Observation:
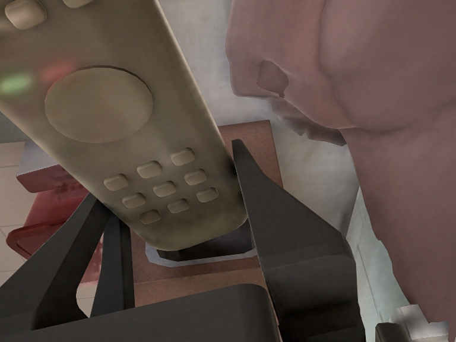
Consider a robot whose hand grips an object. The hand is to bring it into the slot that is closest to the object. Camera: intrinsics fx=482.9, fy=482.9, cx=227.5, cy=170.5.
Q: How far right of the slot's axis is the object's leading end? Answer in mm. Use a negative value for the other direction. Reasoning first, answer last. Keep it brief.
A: Leading end at (206, 227), slot at (209, 235)
Gap along the axis ≈ 6.7 mm
Pushed straight in, it lands at (208, 236)
Its miss has a component of 1.4 px left
Scale that way ≈ 2.38 px/mm
Offset = 1.4 / 2.38 = 0.6 mm
Answer: -0.6
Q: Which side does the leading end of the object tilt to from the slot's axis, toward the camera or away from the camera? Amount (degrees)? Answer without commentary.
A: away, 4°
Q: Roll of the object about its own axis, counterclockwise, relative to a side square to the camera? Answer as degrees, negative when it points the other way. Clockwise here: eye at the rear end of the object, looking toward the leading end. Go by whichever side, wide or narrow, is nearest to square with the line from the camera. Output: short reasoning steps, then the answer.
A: Across its leading end, its midline runs from (174, 239) to (237, 216)
Square to the camera, that would run from (178, 248) to (232, 207)
So it's rolled about 20° clockwise
Answer: -20
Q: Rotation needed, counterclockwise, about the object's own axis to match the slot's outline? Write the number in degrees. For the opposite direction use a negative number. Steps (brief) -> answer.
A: Across its leading end, its midline runs from (174, 239) to (237, 216)
Matched to the slot, that would run from (174, 235) to (238, 220)
So it's rolled about 8° counterclockwise
Answer: -8
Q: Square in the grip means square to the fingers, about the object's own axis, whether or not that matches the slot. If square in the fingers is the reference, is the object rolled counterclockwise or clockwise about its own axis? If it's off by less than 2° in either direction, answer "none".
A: counterclockwise
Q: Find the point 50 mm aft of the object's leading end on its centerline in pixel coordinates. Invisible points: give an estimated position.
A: (158, 164)
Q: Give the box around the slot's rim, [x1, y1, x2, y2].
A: [156, 211, 262, 261]
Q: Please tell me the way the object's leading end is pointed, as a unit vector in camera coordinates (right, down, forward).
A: [0.27, 0.51, 0.82]
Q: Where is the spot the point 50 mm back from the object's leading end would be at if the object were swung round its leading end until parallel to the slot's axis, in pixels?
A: (186, 146)
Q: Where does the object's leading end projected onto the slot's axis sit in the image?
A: (207, 227)
